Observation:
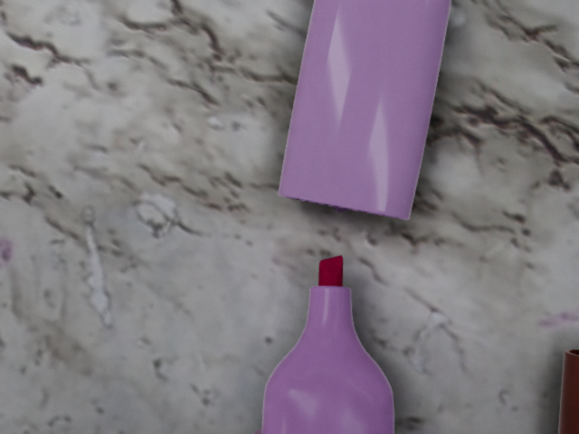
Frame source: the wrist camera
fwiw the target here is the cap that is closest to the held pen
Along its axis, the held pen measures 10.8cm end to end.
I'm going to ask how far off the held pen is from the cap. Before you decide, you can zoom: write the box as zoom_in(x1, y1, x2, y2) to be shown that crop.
zoom_in(190, 94, 530, 434)
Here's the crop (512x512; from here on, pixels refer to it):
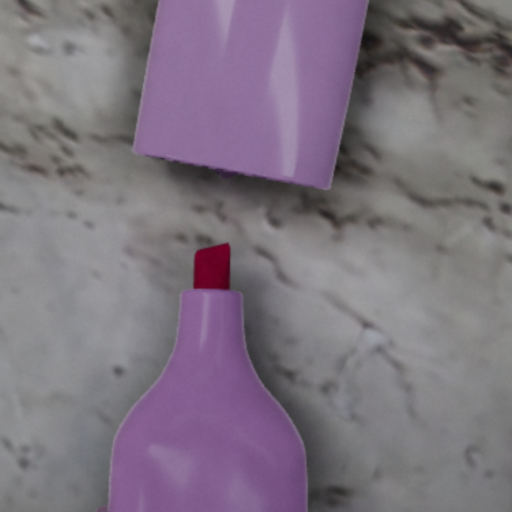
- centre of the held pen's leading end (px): (212, 242)
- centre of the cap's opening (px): (230, 171)
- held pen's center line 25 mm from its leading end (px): (208, 464)
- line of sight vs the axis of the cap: 90°
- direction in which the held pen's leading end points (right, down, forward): [0.03, -0.98, 0.20]
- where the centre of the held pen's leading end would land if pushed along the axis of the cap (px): (226, 170)
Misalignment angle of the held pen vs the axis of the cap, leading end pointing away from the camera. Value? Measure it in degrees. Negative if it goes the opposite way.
12
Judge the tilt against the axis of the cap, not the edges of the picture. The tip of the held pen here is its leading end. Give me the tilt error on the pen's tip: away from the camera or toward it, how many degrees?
Away from the camera, 12°
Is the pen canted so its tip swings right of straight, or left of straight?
Left
